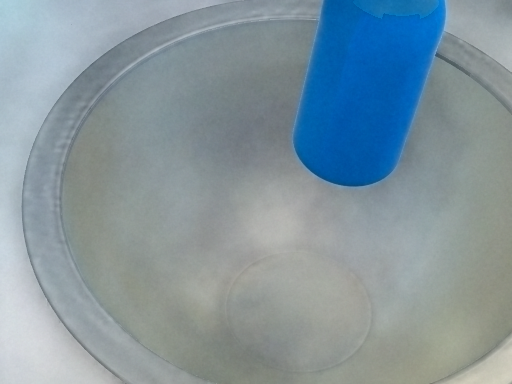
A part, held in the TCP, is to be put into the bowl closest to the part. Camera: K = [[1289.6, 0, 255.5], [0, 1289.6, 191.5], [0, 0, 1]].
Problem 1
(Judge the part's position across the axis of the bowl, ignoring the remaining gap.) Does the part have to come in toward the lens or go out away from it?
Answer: in
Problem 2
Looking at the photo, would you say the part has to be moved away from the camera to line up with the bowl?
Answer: No
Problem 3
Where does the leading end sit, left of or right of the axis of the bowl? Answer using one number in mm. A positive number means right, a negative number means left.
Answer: 8.6
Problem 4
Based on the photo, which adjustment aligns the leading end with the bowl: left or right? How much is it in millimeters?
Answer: Left, 8.6 mm
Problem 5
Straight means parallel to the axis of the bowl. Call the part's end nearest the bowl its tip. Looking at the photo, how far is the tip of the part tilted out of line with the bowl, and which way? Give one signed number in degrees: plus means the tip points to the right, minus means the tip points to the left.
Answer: -5°
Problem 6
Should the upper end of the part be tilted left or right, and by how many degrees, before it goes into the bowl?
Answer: Left, 5 degrees
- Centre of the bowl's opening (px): (309, 186)
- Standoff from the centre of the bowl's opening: 6.7 mm
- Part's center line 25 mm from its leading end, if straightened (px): (354, 87)
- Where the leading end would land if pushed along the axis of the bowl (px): (342, 163)
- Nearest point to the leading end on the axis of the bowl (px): (311, 170)
